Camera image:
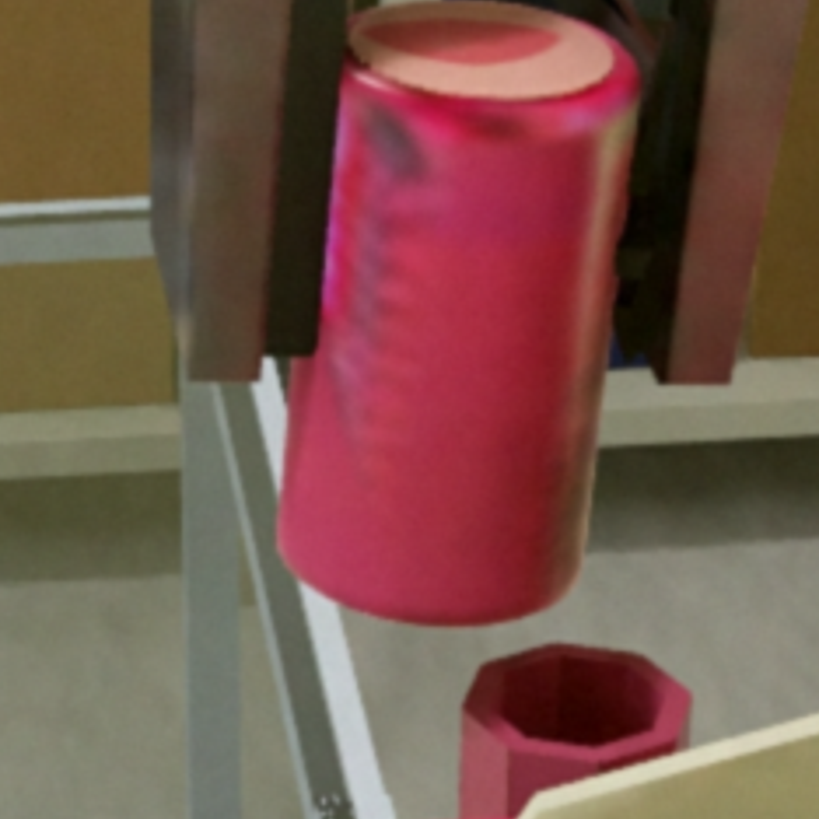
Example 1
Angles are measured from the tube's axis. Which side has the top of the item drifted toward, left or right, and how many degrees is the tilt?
Right, 4°

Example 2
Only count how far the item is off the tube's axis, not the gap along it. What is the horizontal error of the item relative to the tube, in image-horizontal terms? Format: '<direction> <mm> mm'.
left 8.4 mm

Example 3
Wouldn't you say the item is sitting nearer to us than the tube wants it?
No

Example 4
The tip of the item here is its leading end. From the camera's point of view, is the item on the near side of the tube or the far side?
The far side.

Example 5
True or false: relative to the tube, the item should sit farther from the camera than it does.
False
